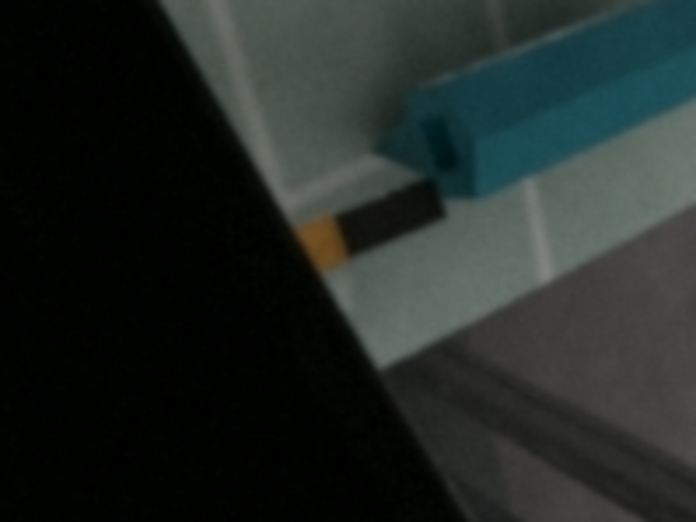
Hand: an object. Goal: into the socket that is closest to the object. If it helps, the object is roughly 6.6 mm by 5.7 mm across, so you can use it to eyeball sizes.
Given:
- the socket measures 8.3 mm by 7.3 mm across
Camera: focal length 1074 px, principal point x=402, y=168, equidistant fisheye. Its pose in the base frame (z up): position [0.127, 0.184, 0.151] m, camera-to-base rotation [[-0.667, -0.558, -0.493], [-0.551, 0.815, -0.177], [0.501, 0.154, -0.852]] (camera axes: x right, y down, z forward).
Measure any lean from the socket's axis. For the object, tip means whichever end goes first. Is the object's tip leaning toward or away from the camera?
It's leaning away from the camera.
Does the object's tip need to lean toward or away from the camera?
It needs to lean toward the camera.
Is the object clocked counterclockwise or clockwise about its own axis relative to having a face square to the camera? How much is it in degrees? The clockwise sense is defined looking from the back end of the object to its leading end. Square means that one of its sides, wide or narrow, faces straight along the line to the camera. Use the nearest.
Unclear from this view: probably between 29° clockwise and 5° counterclockwise. I'd look again from closer, or from another side.
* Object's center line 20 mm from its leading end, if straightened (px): x=307, y=255
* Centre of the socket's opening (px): x=440, y=145
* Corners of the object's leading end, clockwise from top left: x=413, y=180, x=436, y=173, x=452, y=217, x=429, y=223
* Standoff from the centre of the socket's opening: 4.4 mm
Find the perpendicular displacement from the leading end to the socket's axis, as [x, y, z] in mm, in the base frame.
[5.0, -3.4, -2.1]
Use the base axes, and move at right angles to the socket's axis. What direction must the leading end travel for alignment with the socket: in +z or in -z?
-z
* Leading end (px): x=432, y=198
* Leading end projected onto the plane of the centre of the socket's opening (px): x=458, y=187
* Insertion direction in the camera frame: [0.83, -0.36, 0.43]
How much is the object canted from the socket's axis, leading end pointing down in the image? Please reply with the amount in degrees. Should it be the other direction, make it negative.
2
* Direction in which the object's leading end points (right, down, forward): [0.76, -0.28, 0.59]
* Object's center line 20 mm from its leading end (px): x=316, y=245
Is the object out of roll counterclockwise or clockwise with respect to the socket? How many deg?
Can't tell exactly from this view: probably between 1° clockwise and 33° counterclockwise. A closer look or another angle would help.
